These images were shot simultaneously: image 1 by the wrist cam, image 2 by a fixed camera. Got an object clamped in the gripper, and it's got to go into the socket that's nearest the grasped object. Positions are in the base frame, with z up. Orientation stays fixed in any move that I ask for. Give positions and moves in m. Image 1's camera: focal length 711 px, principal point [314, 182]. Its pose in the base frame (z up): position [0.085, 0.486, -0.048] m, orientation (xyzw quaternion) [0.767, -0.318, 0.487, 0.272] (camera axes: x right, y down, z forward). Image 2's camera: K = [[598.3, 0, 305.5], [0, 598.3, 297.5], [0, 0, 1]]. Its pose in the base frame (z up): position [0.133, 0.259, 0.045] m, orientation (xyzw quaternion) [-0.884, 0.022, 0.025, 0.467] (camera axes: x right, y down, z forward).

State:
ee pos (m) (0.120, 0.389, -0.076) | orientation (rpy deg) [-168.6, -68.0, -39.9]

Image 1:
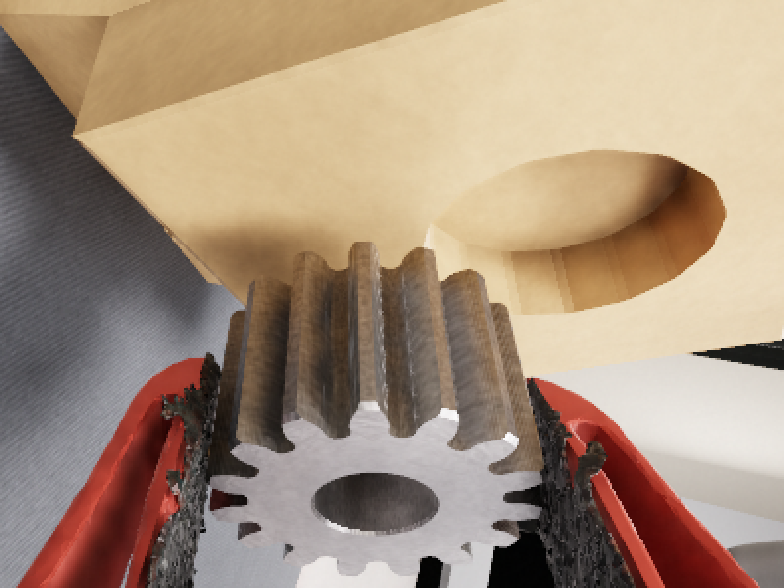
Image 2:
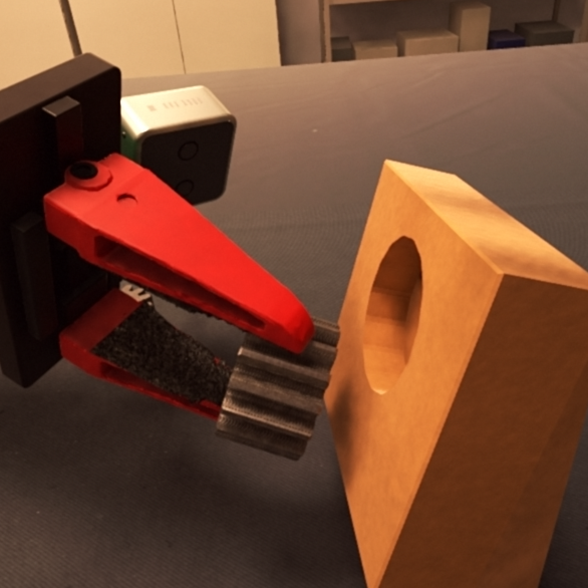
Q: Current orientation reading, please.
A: [-168.6, -68.0, -39.9]
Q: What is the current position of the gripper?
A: (0.120, 0.389, -0.076)
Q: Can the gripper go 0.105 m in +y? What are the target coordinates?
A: (0.120, 0.494, -0.076)
